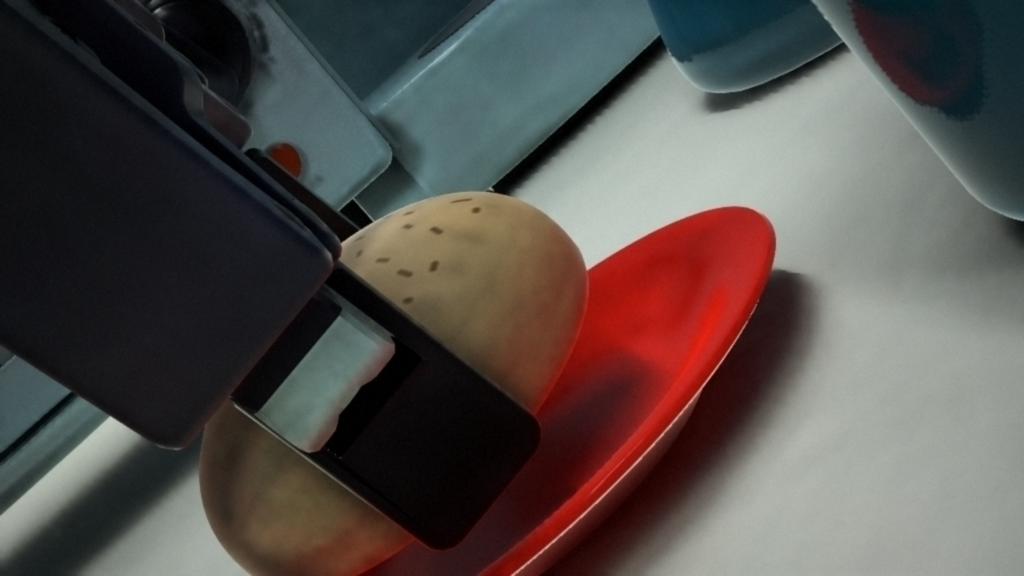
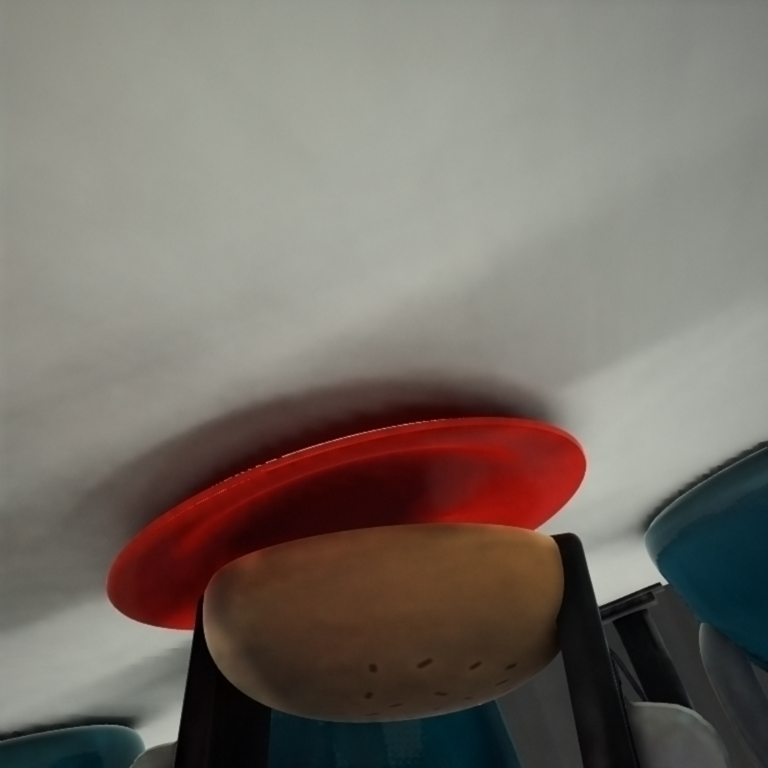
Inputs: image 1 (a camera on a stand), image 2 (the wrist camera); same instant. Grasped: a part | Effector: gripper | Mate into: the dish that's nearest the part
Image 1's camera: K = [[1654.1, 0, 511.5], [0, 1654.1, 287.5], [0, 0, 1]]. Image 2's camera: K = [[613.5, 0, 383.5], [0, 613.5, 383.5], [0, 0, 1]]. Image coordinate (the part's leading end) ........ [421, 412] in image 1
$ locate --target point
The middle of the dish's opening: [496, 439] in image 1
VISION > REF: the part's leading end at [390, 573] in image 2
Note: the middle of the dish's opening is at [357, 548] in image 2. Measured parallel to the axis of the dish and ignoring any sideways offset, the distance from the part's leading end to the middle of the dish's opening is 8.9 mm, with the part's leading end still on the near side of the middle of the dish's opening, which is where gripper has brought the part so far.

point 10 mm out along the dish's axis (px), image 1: [451, 389]
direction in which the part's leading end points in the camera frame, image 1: [0.65, 0.66, 0.38]
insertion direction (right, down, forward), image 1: [0.64, 0.74, 0.19]
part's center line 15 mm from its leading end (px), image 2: [397, 656]
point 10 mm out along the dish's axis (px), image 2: [369, 595]
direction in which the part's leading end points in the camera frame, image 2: [-0.08, -0.85, 0.52]
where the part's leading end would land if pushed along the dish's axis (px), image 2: [377, 530]
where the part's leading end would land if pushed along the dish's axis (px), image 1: [460, 455]

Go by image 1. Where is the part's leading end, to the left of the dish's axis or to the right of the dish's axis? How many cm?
0.6 cm left

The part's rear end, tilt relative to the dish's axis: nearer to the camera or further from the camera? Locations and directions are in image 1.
nearer

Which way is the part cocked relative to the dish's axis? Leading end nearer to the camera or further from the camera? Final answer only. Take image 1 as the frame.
further

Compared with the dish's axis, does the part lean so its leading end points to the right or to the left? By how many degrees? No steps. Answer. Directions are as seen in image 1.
4° right

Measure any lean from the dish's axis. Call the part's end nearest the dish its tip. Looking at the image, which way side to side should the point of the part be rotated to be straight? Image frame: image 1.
Left

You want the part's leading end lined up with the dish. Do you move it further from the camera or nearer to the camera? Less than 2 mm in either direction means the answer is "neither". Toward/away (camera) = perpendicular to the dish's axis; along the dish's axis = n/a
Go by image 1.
nearer

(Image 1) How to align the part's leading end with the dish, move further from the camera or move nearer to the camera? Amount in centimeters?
0.7 cm nearer

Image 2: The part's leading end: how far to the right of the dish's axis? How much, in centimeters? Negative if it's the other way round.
0.5
